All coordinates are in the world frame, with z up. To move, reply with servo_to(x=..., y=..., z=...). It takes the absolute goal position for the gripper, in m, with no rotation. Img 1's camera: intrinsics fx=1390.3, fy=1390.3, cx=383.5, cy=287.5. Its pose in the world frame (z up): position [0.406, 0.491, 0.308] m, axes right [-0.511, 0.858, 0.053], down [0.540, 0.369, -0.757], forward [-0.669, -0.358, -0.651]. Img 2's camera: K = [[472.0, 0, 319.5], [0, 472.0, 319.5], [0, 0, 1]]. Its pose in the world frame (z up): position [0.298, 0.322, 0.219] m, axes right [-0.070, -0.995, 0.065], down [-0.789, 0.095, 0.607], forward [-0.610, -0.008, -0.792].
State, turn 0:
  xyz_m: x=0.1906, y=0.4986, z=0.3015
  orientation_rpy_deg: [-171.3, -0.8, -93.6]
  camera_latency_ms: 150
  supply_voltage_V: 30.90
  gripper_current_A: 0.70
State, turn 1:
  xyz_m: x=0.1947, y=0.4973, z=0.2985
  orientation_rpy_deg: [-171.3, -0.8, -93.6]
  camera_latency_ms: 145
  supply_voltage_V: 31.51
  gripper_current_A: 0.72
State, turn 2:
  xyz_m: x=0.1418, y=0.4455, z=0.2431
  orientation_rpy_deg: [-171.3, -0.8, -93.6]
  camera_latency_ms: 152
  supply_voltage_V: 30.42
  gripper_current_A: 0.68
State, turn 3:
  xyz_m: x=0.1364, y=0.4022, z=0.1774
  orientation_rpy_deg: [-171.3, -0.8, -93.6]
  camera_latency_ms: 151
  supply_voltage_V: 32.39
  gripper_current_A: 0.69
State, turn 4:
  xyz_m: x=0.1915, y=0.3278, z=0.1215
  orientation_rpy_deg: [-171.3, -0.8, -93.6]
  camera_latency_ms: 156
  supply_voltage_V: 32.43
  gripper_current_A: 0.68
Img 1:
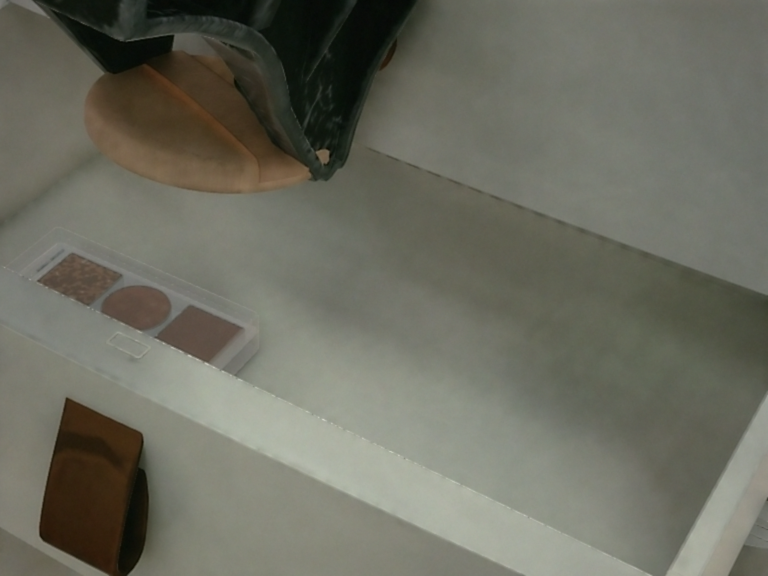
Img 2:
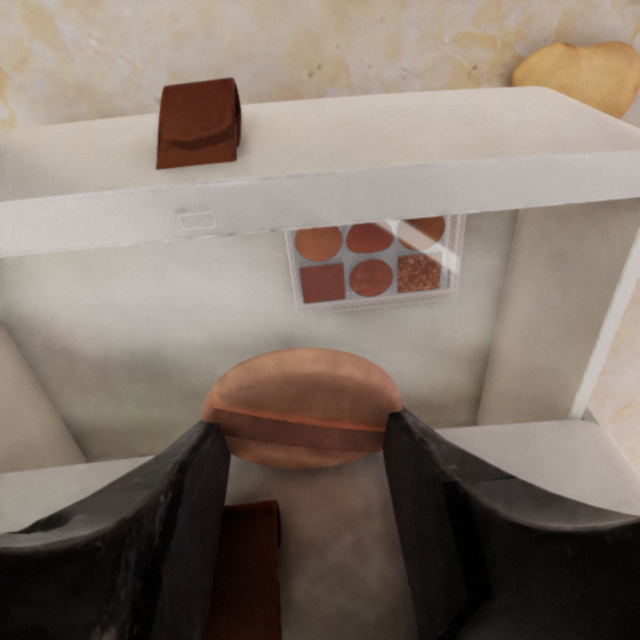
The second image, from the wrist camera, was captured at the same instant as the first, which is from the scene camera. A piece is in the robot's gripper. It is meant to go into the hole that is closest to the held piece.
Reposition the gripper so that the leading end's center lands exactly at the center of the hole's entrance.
servo_to(x=0.2007, y=0.3487, z=0.1097)
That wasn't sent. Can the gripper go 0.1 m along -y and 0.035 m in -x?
servo_to(x=0.1565, y=0.2278, z=0.1215)
